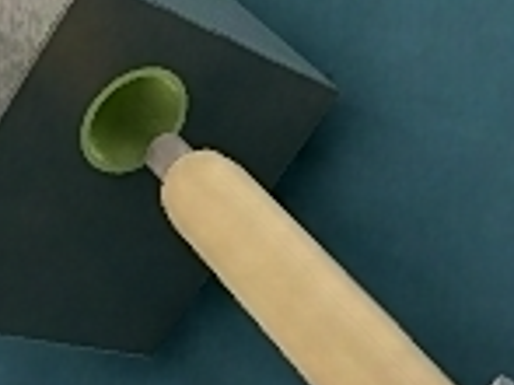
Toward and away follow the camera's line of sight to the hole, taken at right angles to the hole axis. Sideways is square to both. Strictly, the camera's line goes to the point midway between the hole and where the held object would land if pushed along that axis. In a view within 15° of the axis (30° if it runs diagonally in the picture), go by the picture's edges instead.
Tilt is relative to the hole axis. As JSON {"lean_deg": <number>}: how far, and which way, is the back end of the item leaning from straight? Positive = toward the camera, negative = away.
{"lean_deg": -4}
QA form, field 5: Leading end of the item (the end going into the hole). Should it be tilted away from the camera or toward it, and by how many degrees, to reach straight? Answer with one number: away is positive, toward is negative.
4°
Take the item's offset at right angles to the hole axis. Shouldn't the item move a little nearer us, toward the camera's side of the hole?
Yes
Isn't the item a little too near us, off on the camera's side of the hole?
No
